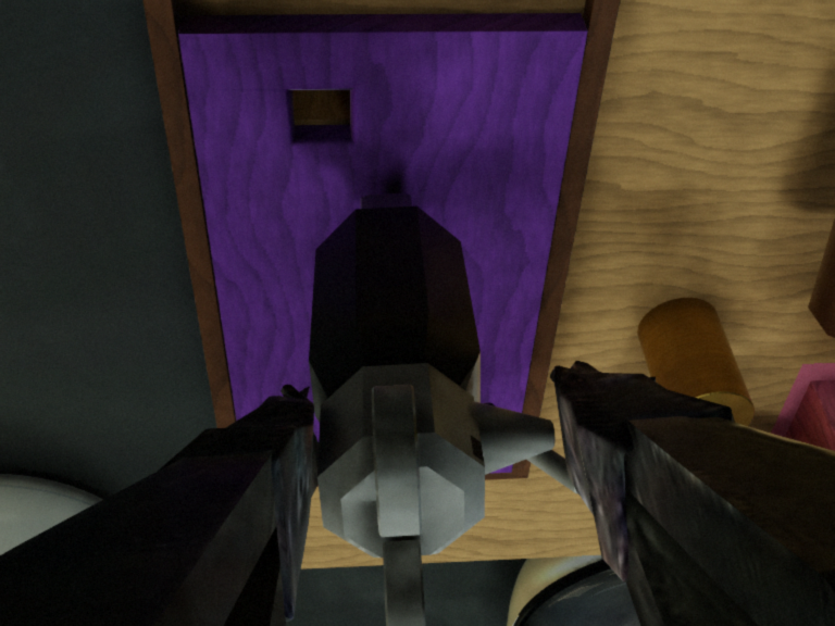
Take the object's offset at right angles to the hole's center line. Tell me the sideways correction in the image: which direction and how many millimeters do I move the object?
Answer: Left, 11.8 mm
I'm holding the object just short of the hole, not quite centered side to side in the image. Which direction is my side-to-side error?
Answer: Rightward.
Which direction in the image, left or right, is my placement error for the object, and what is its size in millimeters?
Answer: Right, 11.8 mm
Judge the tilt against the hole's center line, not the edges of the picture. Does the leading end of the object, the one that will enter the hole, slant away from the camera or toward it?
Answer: away
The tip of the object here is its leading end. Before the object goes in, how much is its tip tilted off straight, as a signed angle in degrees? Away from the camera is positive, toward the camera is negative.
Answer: +12°
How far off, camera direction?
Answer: 20.3 mm too far from the camera.
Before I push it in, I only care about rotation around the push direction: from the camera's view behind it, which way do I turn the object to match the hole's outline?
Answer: Clockwise
